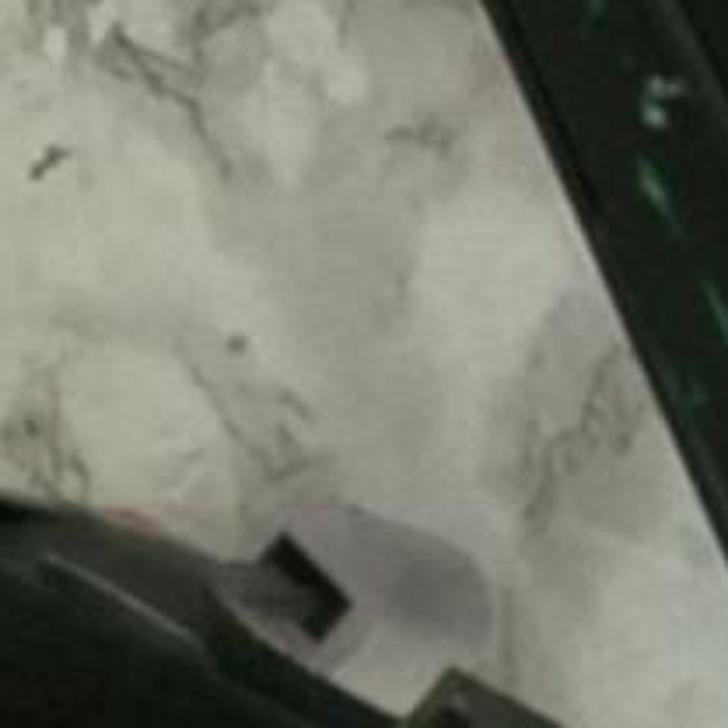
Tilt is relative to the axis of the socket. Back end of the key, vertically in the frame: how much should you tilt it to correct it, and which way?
8°, up
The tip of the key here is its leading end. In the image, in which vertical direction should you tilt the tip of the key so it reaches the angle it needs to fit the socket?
Down
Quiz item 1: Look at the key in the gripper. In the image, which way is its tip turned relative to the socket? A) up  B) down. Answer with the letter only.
A
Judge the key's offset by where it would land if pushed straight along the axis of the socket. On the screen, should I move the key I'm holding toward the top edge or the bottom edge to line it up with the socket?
top
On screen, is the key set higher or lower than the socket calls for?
lower
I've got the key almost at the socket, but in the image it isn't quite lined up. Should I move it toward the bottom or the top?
top
